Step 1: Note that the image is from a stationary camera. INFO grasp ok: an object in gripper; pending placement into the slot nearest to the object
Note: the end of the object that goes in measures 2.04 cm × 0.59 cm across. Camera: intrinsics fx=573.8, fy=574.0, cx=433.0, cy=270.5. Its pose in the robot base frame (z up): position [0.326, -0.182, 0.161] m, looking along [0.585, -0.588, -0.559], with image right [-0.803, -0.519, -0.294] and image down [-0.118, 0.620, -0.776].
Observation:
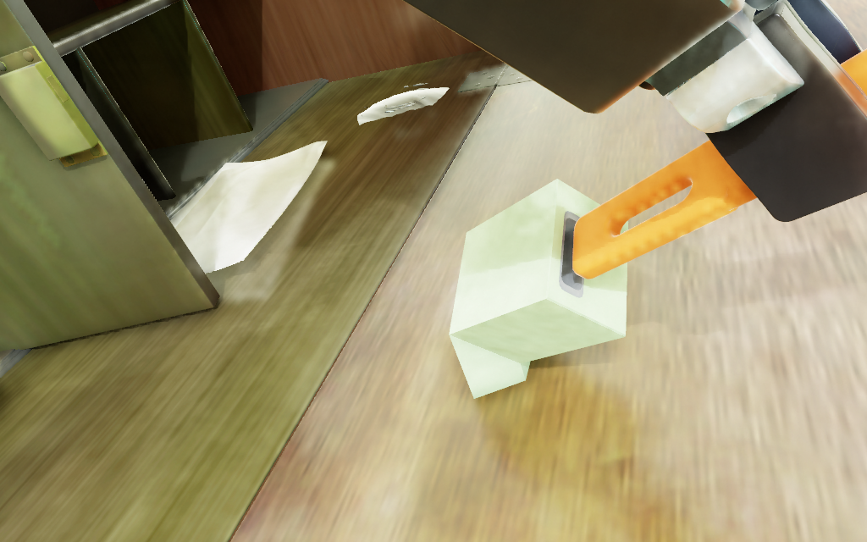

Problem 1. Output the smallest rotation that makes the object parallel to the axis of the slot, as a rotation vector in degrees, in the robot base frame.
[-1, -4, -2]

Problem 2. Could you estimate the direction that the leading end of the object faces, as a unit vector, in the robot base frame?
[0.83, 0.04, -0.56]

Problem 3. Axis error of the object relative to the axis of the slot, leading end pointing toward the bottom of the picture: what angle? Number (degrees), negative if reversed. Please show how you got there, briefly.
Leading end at (578, 251)
30 mm back along its center line: (662, 205)
If it were straight, that would be at (665, 213)
The difference has a component of 8.4 px toward the top of the picture
At about 3.96 px/mm, that's 8.4 / 3.96 = 2.1 mm
Its tail end leans asin(2.1 / 30) = 4° that way, so its leading end points toward the bottom of the picture
So: 4

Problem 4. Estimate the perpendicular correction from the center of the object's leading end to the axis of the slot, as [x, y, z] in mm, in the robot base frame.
[0.1, 0.2, 0.1]

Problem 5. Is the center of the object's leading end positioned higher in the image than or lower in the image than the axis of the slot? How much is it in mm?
0.1 mm lower
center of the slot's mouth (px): (573, 253)
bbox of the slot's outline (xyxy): [560, 215, 585, 292]
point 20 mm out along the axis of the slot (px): (628, 229)
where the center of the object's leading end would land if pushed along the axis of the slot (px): (574, 253)
